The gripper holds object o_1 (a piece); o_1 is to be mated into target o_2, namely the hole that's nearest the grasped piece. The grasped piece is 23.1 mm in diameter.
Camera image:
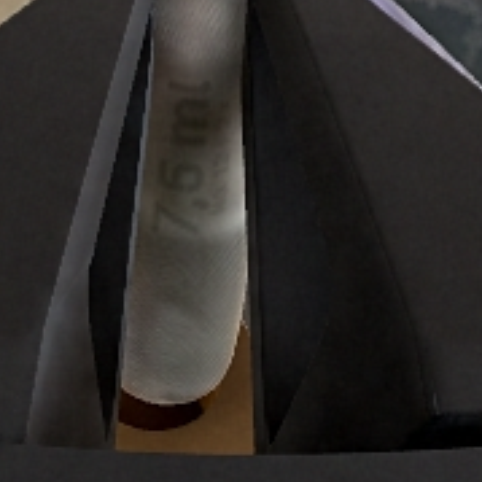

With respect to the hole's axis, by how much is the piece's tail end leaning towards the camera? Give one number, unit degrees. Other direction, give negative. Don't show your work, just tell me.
-7.8

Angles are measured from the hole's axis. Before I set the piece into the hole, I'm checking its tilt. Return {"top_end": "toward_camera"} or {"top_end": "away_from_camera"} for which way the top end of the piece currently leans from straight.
{"top_end": "away_from_camera"}

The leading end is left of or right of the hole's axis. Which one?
Right

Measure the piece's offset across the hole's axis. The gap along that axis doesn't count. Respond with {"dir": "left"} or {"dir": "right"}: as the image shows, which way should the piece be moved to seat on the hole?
{"dir": "left"}

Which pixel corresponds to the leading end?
[166, 361]

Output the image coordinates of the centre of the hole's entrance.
[154, 371]

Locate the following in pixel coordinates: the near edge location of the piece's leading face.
[162, 409]

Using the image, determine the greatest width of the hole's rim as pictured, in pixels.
135 px

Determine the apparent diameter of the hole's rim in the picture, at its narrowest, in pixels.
114 px

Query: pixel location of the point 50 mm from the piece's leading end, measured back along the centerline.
[186, 136]

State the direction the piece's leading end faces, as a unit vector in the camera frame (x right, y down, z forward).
[-0.09, 0.85, 0.53]

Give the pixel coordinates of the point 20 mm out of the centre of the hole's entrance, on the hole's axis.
[159, 311]

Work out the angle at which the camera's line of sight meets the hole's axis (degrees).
29.2°

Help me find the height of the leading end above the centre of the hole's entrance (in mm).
5.0 mm

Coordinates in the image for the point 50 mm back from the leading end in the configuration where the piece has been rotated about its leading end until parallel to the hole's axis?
[185, 170]
